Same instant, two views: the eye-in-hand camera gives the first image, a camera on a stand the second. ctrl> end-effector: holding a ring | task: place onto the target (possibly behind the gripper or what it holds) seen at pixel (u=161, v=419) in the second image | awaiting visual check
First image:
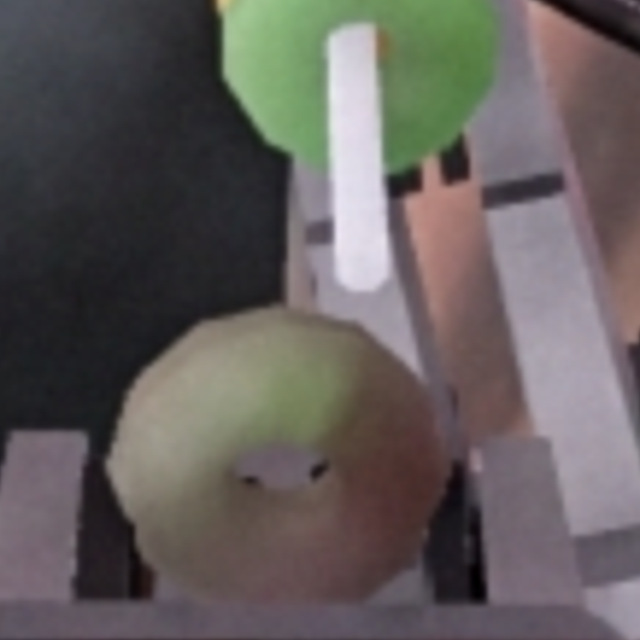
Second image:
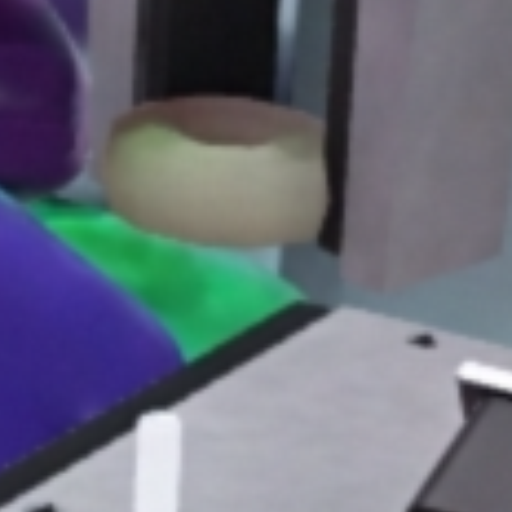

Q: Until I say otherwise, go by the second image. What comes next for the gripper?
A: Move the ring 3.6 mm to the left and 2.9 mm away from the viewer. Then guide it straight on.
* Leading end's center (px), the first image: [280, 429]
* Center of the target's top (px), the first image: [361, 271]
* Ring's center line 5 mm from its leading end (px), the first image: [279, 477]
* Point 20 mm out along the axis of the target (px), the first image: [365, 450]
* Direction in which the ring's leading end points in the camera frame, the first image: [0.00, -0.56, 0.83]
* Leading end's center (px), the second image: [221, 221]
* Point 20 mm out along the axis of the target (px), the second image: [175, 170]
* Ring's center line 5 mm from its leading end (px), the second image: [225, 156]
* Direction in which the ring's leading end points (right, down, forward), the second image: [-0.11, 0.92, 0.38]
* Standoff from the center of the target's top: 17.3 mm
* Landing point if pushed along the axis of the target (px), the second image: [208, 437]
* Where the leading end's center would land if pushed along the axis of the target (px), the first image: [282, 276]
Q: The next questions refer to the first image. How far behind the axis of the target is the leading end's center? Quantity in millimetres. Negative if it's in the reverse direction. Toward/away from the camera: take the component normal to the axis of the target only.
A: +0.3
